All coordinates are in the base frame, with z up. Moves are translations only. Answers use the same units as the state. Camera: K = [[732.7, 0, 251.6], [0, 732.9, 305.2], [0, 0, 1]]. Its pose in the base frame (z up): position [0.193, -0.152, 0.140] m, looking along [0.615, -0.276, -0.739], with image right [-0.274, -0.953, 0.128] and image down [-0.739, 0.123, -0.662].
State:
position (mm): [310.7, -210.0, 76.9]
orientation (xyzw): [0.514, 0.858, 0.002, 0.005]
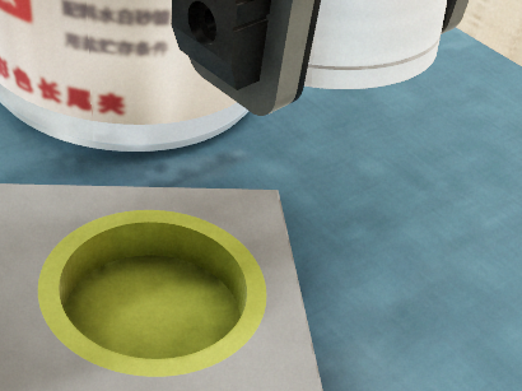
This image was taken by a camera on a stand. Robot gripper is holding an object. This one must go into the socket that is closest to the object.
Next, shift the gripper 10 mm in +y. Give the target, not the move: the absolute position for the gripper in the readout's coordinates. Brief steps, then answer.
Now at [310.7, -210.0, 76.9]
Move by [0.0, 10.0, 0.0]
x: 310.7 + 0.0 = 310.7
y: -210.0 + 10.0 = -200.0
z: 76.9 + 0.0 = 76.9
Answer: [310.7, -200.0, 76.9]

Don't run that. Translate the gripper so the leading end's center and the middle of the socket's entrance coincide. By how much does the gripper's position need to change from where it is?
[-8.0, 32.8, -53.6]
